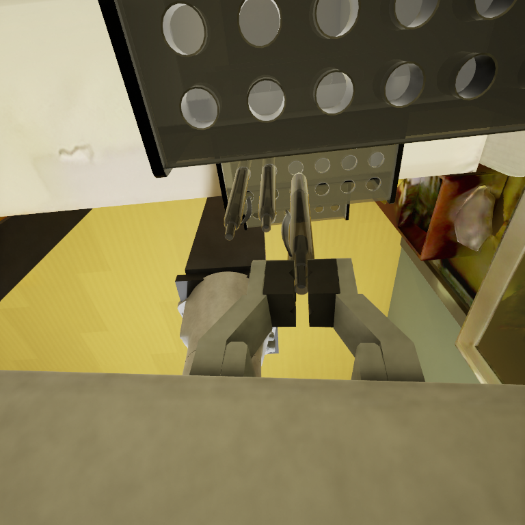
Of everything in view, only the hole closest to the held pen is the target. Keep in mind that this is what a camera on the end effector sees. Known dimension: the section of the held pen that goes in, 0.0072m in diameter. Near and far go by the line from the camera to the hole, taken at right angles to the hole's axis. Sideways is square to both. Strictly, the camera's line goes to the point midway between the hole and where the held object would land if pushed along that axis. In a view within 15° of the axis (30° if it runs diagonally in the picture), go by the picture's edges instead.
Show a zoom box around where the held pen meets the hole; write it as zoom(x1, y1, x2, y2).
zoom(250, 130, 350, 230)
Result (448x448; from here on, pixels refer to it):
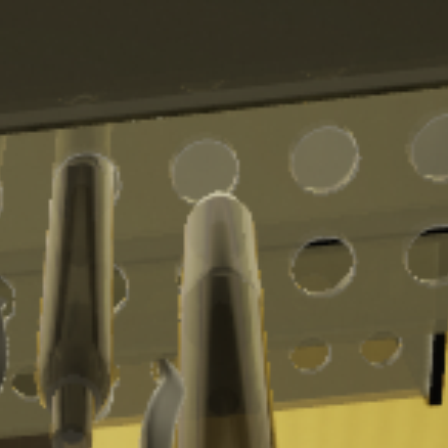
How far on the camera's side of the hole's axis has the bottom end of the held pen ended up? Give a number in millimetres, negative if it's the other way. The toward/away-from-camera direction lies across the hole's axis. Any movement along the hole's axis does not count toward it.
+1
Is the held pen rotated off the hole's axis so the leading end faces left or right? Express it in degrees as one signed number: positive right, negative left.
+5
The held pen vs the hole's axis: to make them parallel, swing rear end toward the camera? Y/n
No
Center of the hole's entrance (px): [205, 174]
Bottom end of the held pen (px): [218, 201]
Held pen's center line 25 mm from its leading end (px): [219, 246]
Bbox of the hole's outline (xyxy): [173, 142, 237, 205]
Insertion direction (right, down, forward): [-0.02, -0.57, 0.82]
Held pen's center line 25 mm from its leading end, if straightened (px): [239, 260]
